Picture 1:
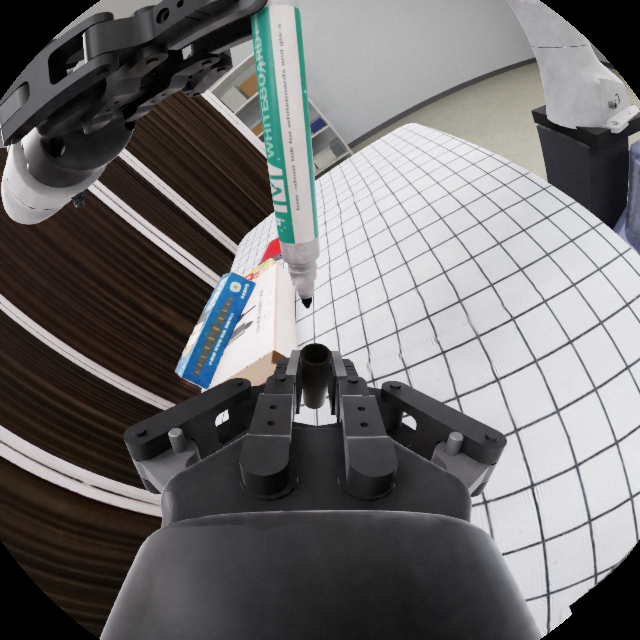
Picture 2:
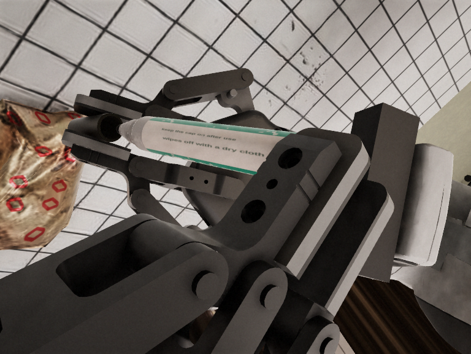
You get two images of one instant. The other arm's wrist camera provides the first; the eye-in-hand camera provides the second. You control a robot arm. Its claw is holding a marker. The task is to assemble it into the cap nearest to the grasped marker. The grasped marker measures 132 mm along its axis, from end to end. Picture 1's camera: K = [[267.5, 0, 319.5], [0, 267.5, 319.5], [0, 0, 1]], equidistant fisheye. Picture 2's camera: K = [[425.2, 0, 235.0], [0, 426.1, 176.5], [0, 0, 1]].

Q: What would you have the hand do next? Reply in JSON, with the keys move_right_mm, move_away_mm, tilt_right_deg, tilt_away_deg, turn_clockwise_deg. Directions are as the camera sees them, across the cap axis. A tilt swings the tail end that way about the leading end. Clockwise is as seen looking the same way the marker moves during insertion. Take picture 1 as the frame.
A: {"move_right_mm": 4.3, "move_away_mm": -7.9, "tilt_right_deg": 6, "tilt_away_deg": 1, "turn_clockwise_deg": 0}
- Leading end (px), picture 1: (307, 308)
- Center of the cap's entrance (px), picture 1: (315, 353)
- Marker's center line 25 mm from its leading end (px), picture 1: (301, 261)
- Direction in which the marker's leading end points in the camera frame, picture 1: [0.07, 0.75, 0.66]
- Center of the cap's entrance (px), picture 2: (111, 127)
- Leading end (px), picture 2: (117, 128)
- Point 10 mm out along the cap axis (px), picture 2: (120, 127)
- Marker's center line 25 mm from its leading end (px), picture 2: (143, 132)
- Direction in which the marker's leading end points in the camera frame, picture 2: [-0.68, -0.16, 0.71]
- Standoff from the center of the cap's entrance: 22.8 mm
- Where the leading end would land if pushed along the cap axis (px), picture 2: (96, 129)
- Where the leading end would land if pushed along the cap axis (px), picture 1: (307, 342)
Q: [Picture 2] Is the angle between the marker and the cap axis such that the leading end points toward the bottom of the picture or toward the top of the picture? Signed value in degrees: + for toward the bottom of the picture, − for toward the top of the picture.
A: -6
